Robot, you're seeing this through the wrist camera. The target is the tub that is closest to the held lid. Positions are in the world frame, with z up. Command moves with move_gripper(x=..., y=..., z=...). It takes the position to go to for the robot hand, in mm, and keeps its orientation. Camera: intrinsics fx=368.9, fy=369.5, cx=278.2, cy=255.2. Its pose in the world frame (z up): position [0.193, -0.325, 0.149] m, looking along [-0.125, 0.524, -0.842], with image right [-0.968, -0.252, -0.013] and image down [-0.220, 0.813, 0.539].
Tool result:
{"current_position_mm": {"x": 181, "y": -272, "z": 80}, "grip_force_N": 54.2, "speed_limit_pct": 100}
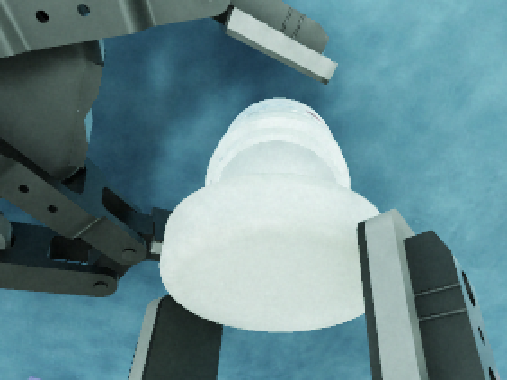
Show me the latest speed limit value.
100%
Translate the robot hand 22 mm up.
move_gripper(x=181, y=-272, z=102)
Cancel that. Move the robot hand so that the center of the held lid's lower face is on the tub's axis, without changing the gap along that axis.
move_gripper(x=181, y=-272, z=80)
